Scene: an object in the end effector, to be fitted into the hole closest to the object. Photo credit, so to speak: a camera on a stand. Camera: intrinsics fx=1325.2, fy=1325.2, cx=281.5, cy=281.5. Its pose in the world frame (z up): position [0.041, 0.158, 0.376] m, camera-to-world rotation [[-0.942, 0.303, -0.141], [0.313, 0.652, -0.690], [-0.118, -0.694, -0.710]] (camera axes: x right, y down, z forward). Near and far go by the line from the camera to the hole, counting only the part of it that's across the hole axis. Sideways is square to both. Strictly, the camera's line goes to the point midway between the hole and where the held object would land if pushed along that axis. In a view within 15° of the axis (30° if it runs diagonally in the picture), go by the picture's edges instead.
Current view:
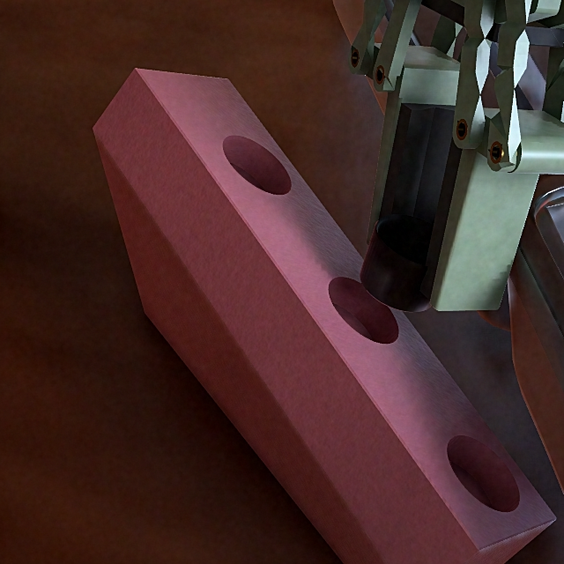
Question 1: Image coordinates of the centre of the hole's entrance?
(363, 309)

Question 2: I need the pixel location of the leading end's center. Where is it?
(395, 289)

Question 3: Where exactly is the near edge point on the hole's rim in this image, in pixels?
(349, 325)

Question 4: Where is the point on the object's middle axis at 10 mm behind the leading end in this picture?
(407, 264)

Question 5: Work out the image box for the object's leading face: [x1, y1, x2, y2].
[358, 265, 432, 314]

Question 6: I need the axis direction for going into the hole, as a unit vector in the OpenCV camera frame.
[-0.57, 0.66, 0.49]

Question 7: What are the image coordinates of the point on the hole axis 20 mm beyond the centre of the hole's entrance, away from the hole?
(402, 268)

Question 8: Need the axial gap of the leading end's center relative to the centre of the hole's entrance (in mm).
10.8

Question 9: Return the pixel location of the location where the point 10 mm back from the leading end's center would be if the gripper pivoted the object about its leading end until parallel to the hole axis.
(415, 268)

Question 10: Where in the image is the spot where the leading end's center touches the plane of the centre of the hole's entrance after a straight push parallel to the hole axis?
(374, 311)

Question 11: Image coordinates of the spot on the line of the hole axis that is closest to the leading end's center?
(384, 287)

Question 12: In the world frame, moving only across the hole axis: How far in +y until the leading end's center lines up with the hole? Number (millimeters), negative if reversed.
1.0

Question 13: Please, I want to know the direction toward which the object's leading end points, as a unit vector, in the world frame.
[0.47, 0.05, -0.88]

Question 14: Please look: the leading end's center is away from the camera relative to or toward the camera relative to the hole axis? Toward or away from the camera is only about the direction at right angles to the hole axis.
away

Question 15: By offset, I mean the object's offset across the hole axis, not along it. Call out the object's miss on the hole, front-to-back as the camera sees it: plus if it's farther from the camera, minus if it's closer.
+4.4 mm

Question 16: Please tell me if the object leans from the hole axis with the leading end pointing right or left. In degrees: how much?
16° right

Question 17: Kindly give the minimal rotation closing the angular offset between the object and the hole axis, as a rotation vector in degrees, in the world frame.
[-7, -14, -4]

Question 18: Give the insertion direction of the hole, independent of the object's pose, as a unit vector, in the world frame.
[0.67, -0.09, -0.74]

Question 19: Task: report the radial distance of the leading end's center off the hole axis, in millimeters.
5.3
